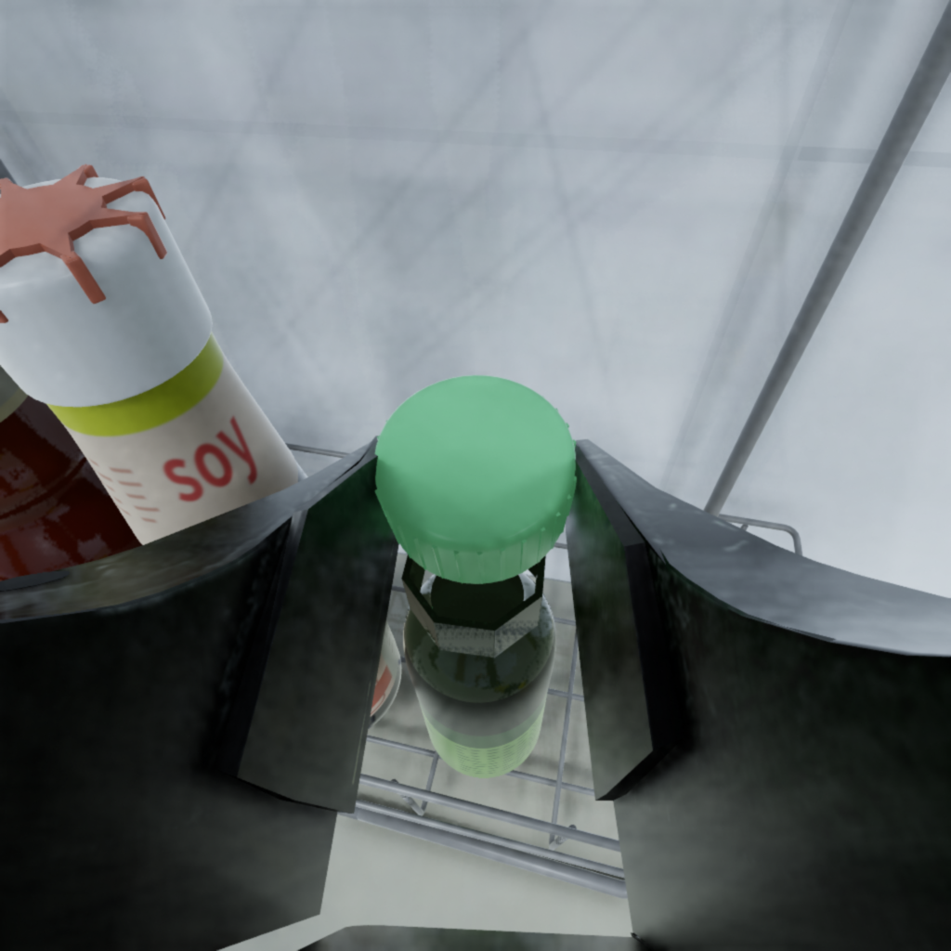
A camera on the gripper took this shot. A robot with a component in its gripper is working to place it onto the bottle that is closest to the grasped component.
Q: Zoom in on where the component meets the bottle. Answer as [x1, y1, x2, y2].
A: [300, 380, 670, 750]
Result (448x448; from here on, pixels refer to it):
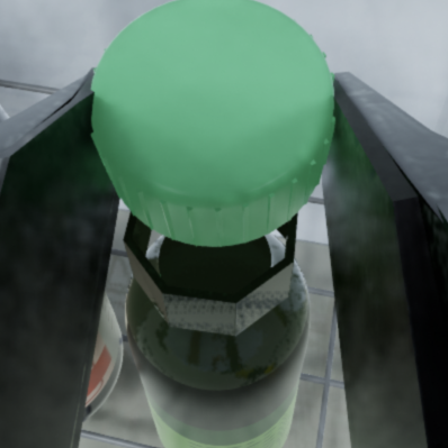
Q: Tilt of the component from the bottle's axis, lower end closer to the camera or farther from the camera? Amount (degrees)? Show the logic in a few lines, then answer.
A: If it were straight, the component would be seen about 36° from end-on
It's seen about 27° from end-on
Its rear end leans 36 - 27 = 9° closer to the camera, so its lower end points farther from the camera
Answer: 9 degrees farther
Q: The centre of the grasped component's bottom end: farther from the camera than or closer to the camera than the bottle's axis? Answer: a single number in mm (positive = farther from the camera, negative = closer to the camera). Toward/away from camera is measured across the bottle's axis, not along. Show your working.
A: Lower end at [215, 142], bottle at [213, 219]
Gap along the axis ≈ 11.4 mm
Pushed straight on, it lands at [217, 179]
Its miss has a component of 39.3 px farther from the camera
Scale that way ≈ 4.88 px/mm
Offset = 39.3 / 4.88 = 8.1 mm
Answer: 8.1
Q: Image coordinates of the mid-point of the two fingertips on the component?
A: [216, 67]
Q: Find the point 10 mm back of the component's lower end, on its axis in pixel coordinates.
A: [212, 113]
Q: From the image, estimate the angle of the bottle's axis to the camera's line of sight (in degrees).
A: 29
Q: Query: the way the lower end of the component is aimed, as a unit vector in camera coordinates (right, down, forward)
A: [0.04, 0.48, 0.87]
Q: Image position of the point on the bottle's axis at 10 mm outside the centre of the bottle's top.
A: [211, 188]
